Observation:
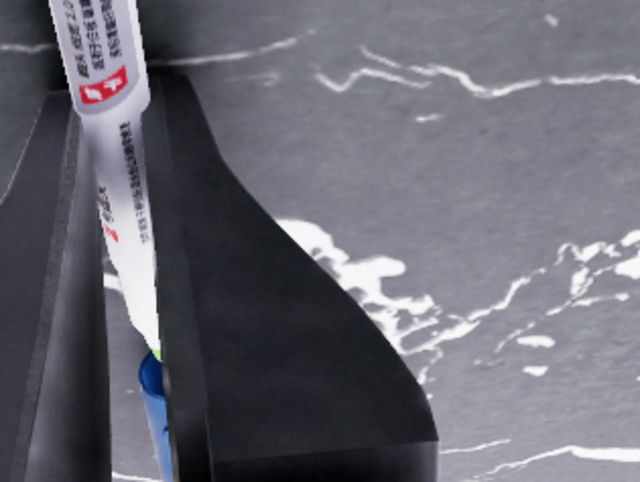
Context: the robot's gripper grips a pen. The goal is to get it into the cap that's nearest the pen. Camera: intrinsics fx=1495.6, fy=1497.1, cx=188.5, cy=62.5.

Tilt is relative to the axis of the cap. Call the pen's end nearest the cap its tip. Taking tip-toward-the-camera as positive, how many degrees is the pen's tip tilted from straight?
-2 degrees
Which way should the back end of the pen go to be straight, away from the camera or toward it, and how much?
Away from the camera, 2 degrees.
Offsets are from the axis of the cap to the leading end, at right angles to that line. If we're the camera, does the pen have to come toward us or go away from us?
toward us
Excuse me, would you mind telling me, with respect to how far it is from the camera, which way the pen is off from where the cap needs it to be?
Too far from the camera
